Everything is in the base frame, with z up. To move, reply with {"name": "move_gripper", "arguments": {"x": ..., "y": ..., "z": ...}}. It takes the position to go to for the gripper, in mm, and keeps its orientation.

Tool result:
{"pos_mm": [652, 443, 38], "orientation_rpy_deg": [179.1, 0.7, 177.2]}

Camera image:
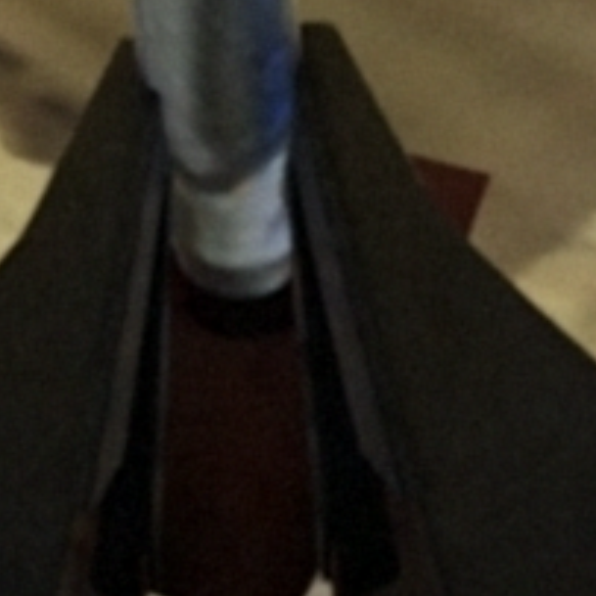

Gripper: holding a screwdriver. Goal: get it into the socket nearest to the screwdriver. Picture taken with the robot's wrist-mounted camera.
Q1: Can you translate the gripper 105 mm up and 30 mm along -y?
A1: {"name": "move_gripper", "arguments": {"x": 652, "y": 413, "z": 143}}
